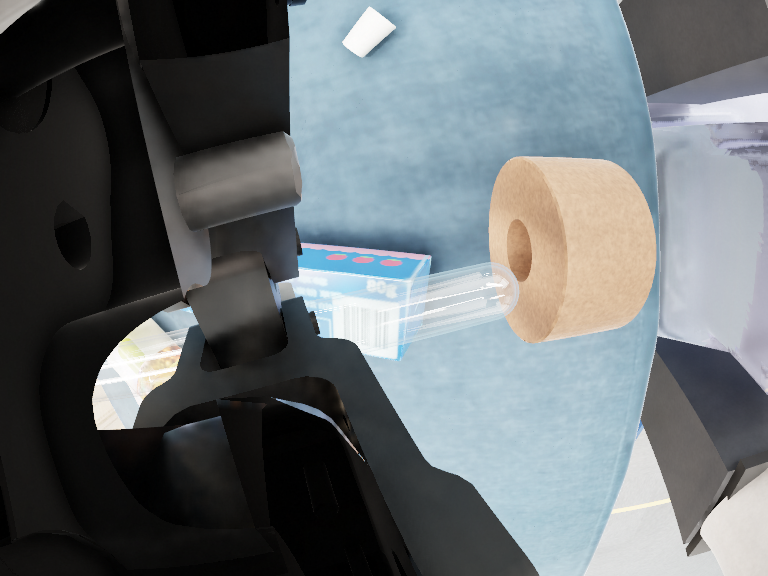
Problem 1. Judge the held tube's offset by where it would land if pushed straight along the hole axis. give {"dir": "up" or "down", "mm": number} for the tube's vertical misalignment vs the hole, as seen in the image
{"dir": "down", "mm": 11.9}
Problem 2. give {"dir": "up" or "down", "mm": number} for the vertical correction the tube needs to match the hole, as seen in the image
{"dir": "up", "mm": 11.9}
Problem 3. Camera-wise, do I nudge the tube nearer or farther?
nearer
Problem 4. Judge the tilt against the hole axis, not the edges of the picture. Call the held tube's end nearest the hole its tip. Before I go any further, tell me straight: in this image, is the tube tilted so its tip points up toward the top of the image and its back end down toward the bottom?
Yes
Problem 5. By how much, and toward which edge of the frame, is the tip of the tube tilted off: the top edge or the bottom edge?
7° toward the top edge
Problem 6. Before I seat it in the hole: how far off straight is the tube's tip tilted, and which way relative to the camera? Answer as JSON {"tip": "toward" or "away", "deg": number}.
{"tip": "away", "deg": 7}
